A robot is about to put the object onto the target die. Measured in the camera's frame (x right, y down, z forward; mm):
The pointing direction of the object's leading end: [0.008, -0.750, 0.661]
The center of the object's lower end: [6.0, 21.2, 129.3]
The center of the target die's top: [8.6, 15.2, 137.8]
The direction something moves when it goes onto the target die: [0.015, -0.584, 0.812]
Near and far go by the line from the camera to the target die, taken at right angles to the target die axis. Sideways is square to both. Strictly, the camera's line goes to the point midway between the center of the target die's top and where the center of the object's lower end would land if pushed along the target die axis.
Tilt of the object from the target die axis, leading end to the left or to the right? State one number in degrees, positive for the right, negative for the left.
0.4
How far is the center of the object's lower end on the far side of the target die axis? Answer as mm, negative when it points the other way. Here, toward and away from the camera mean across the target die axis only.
-0.2
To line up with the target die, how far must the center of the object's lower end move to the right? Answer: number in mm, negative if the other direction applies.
2.4
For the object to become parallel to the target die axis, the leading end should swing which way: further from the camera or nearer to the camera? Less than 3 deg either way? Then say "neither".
further
